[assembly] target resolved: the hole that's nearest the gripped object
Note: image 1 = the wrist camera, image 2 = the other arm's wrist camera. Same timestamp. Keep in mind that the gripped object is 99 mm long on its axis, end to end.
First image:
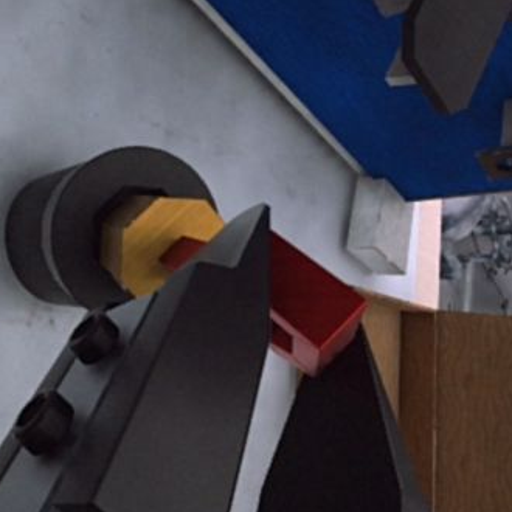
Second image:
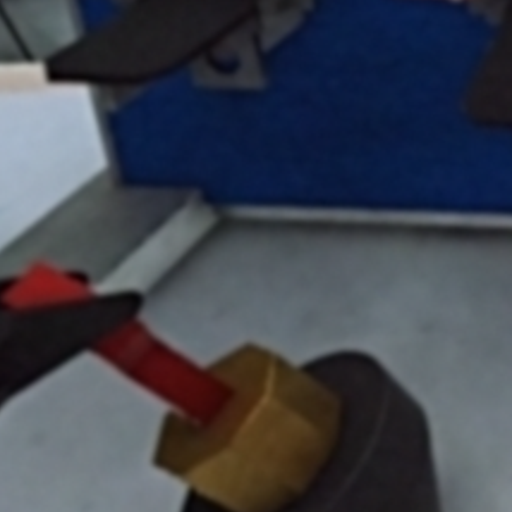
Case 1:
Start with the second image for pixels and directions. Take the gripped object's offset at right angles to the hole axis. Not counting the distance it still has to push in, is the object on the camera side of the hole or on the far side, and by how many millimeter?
On the camera side, 3.6 mm.

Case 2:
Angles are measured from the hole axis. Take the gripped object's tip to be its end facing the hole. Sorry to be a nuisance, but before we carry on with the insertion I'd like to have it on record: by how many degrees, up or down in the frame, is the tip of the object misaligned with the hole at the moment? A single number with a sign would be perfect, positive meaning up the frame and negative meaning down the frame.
+4.7°

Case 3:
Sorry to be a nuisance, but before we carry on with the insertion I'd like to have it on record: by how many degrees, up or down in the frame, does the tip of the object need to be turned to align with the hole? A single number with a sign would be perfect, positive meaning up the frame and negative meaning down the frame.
-4.7°
